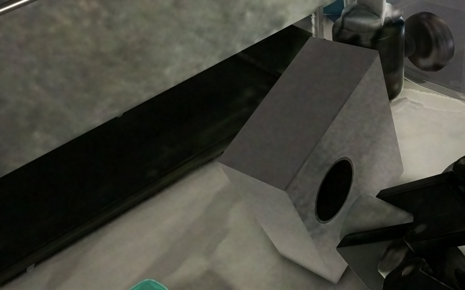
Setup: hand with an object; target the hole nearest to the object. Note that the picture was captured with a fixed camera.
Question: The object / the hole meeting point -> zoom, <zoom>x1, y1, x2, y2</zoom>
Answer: <zoom>250, 110, 420, 280</zoom>
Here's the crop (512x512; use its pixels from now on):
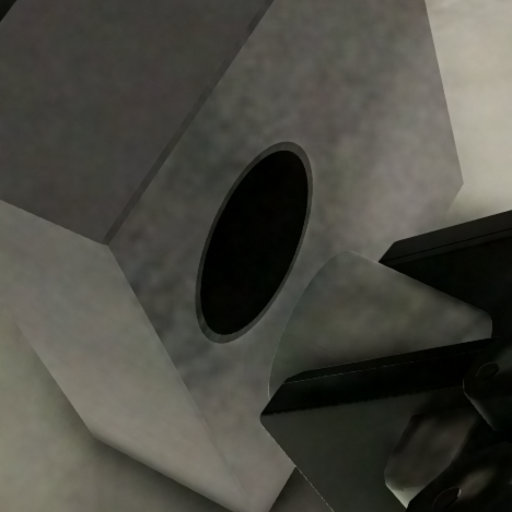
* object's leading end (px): (314, 330)
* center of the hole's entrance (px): (256, 243)
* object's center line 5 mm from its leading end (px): (349, 347)
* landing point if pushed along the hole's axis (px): (278, 315)

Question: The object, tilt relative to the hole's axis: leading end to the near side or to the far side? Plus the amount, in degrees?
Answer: near side, 4°

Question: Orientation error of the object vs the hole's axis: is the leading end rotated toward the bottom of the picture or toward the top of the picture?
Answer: up

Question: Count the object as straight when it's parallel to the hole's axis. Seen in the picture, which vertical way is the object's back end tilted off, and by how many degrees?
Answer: Down, 2°

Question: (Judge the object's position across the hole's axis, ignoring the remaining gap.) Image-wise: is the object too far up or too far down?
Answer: Too far down

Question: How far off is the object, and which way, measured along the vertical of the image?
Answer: 7 mm toward the bottom

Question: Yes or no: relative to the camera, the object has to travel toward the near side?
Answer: Yes
